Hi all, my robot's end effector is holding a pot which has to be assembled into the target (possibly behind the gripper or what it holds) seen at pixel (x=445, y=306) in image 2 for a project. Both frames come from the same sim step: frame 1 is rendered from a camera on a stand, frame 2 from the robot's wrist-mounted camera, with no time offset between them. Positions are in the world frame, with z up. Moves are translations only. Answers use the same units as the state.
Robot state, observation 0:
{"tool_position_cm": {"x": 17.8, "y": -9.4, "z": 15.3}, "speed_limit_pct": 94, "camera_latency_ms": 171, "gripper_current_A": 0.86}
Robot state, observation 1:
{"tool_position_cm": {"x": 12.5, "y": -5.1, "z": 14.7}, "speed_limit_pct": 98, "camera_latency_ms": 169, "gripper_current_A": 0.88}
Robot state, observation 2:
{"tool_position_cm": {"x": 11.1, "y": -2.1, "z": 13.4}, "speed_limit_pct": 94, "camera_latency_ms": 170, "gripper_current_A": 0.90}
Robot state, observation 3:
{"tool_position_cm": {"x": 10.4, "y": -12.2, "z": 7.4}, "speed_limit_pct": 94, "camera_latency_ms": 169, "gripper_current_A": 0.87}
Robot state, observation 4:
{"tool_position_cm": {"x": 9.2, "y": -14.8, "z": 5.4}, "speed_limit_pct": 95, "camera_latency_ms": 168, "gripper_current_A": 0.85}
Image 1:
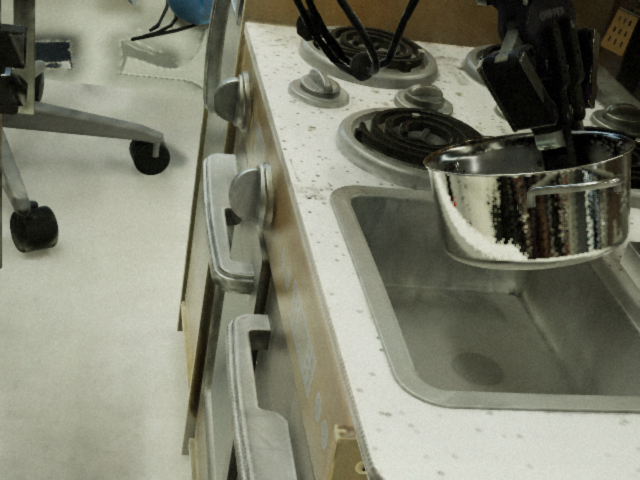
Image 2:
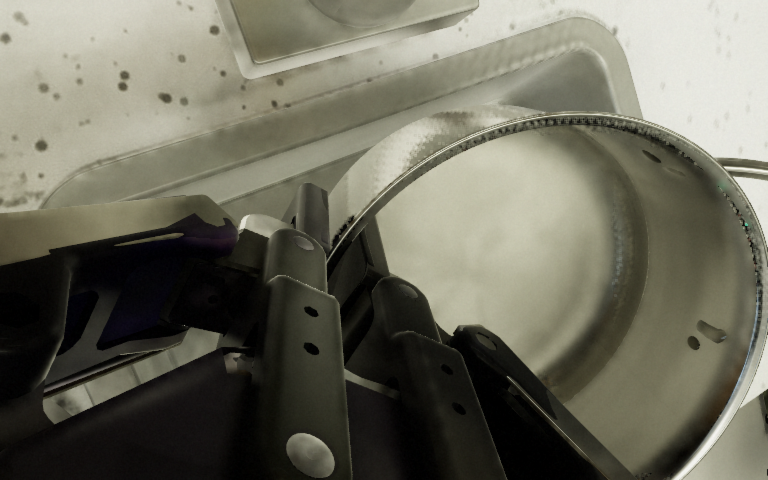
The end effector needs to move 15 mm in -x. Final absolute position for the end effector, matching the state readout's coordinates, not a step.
{"x": 7.7, "y": -14.8, "z": 5.4}
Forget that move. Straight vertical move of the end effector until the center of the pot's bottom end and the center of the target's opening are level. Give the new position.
{"x": 9.2, "y": -14.8, "z": 2.5}
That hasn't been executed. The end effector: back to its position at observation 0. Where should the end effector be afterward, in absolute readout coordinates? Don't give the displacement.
{"x": 17.8, "y": -9.4, "z": 15.3}
